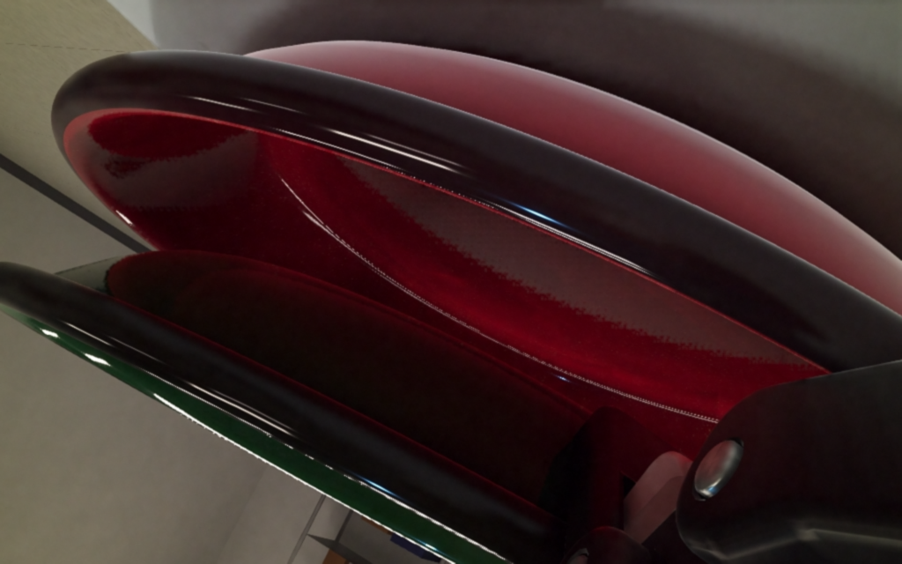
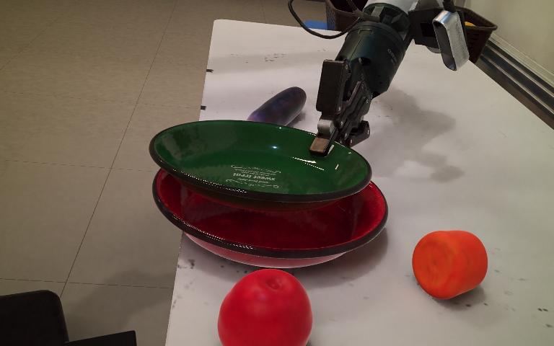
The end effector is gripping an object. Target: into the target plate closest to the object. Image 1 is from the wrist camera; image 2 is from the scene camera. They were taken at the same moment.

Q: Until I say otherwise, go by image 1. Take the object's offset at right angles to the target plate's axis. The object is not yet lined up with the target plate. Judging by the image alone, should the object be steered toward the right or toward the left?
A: Toward the right
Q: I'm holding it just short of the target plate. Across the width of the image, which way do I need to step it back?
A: To the right.
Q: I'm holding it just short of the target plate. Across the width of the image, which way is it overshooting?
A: To the left.
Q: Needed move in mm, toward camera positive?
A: 12 mm
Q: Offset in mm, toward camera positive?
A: -12 mm
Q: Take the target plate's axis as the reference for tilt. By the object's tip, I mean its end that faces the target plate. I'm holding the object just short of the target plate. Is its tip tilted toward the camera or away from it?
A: Away from the camera.
